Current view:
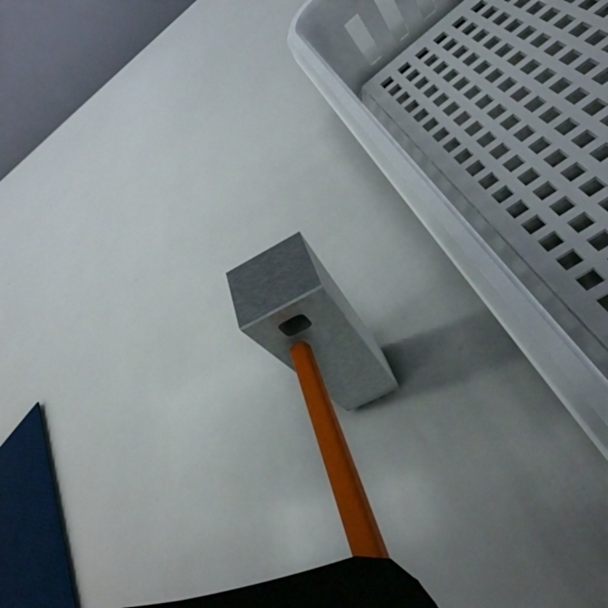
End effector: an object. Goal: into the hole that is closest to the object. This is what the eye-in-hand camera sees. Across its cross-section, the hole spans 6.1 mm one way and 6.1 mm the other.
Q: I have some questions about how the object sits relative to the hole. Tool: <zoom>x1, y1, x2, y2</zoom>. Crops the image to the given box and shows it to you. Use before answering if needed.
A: <zoom>210, 240, 440, 470</zoom>
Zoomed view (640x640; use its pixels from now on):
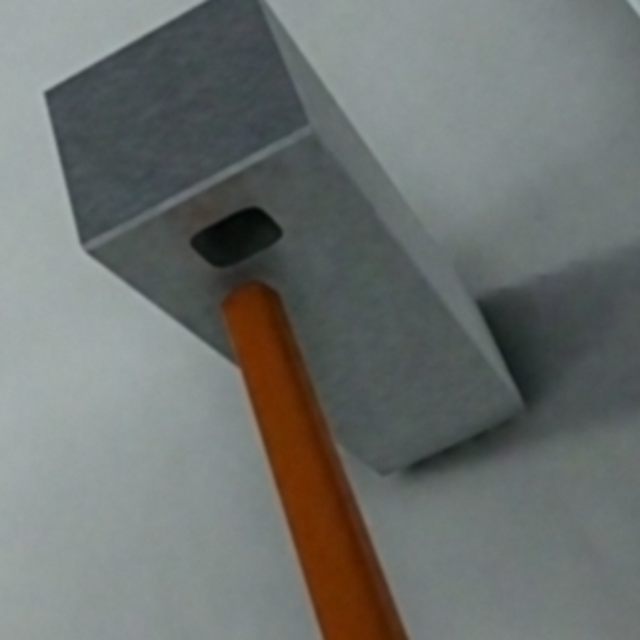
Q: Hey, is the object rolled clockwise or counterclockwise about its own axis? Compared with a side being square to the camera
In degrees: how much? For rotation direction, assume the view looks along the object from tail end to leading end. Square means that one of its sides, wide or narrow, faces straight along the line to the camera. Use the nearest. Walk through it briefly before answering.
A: Across its leading end, its midline runs from (227, 307) to (269, 282)
Square to the camera, that would run from (223, 303) to (273, 286)
So it's rolled about 23° counterclockwise
Final answer: Counterclockwise, 23°
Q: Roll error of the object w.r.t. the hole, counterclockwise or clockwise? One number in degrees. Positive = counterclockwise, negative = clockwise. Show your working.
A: Across its leading end, its midline runs from (227, 307) to (269, 282)
Matched to the hole, that would run from (225, 306) to (271, 283)
So it's rolled about 7° counterclockwise
Final answer: 7
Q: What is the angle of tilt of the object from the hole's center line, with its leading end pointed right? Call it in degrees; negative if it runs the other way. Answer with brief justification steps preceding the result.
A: Leading end at (248, 295)
20 mm back along its center line: (332, 540)
If it were straight, that would be at (331, 542)
The difference has a component of 1.1 px right
At about 15.03 px/mm, that's 1.1 / 15.03 = 0.1 mm
Its tail end leans asin(0.1 / 20) = 0° that way
Final answer: 0
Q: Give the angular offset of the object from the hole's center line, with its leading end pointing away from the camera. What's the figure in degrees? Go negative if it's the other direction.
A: 1
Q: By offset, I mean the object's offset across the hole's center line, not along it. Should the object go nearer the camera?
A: Yes
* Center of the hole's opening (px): (237, 238)
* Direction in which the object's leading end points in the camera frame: [-0.29, -0.76, 0.59]
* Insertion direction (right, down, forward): [-0.28, -0.77, 0.58]
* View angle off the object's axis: 59°
